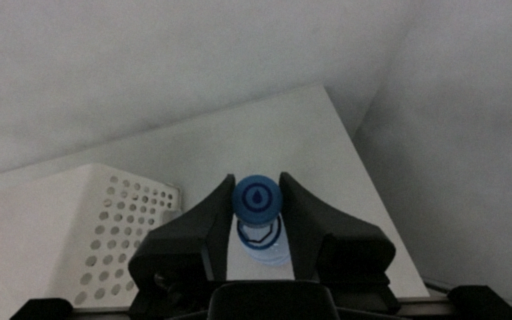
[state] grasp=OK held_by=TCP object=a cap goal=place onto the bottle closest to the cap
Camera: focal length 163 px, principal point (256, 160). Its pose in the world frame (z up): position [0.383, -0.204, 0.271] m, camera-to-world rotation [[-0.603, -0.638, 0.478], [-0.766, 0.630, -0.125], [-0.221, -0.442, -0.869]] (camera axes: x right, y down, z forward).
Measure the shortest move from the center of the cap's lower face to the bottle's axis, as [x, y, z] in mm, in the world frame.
[-7.2, 8.8, 0.0]
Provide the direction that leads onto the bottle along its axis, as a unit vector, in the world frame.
[0.00, 0.00, -1.00]
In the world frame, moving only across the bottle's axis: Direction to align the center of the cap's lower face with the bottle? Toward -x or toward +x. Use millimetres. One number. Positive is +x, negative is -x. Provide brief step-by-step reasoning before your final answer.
Move to the right ≈ -2.5 mm, along [-0.62, -0.79, 0.00]
Move toward the bottom of the picture ≈ 11.1 mm, along [-0.79, 0.62, 0.00]
x: -2.5 × -0.62 + 11.1 × -0.79 = -7.2 mm
=> -7.2
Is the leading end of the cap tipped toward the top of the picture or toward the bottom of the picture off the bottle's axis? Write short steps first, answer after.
Leading end at (256, 203)
10 mm back along its center line: (257, 198)
If it were straight, that would be at (253, 200)
The difference has a component of 1.3 px toward the top of the picture
At about 1.64 px/mm, that's 1.3 / 1.64 = 0.8 mm
Its rear end leans asin(0.8 / 10) = 5° that way, so its leading end points toward the bottom of the picture
=> down
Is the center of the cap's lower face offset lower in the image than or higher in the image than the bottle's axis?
higher
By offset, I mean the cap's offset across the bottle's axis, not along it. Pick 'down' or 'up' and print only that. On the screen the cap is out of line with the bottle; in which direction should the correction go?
down
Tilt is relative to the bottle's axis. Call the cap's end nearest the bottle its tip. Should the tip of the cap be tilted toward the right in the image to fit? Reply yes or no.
yes
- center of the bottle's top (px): (254, 222)
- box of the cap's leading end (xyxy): [233, 181, 280, 229]
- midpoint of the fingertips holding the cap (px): (256, 187)
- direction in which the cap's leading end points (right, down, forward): [-0.01, 0.52, 0.85]
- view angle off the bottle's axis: 14°
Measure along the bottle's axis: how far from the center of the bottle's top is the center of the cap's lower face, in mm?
Can't tell exactly when looking along the axis: roughly 1 to 14 mm. A look from the side would settle it.
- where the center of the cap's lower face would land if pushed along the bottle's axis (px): (258, 204)
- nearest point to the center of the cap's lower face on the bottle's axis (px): (253, 221)
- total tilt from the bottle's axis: 14°
